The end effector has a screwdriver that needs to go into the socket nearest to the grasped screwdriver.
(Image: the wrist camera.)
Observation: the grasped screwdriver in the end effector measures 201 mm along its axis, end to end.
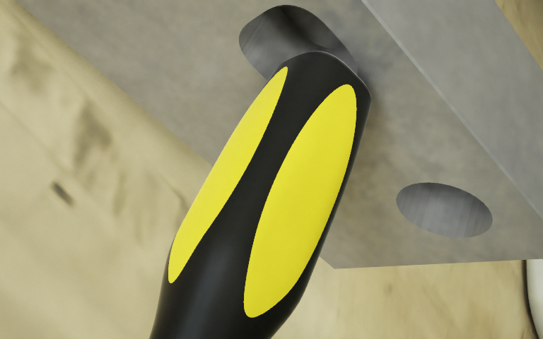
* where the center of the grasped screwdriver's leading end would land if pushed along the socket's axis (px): (329, 73)
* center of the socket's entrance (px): (296, 57)
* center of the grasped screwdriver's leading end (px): (327, 78)
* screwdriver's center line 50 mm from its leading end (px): (241, 257)
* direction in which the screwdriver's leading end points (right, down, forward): [0.40, -0.82, 0.41]

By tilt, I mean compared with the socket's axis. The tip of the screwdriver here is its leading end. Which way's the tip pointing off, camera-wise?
Toward the camera.

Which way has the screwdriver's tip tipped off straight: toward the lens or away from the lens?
Toward the lens, by 5.8°.
